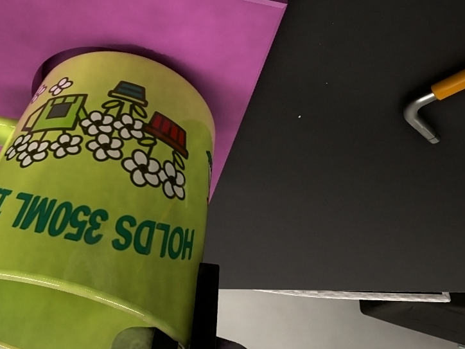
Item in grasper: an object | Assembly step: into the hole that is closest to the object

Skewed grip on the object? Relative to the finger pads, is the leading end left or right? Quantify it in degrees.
right, 0.3°

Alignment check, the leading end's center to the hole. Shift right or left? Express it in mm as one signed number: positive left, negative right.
6.4

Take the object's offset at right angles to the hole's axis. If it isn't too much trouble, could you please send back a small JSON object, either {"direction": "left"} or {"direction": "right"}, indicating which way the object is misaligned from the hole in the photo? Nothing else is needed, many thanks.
{"direction": "right"}

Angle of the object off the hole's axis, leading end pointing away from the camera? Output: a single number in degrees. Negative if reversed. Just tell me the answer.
3.5

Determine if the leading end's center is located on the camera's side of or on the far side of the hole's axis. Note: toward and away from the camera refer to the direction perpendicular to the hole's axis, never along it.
camera's side

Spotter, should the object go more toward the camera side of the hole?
No

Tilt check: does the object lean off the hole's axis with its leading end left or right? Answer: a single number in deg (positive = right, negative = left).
-0.7
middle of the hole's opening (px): (114, 119)
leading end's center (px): (126, 126)
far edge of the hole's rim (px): (99, 164)
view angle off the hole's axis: 49.6°
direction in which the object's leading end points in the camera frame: [0.17, -0.74, 0.65]

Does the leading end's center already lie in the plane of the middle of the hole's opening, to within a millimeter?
no
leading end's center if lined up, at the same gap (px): (110, 131)
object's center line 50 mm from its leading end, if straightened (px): (94, 217)
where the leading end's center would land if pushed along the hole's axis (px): (130, 113)
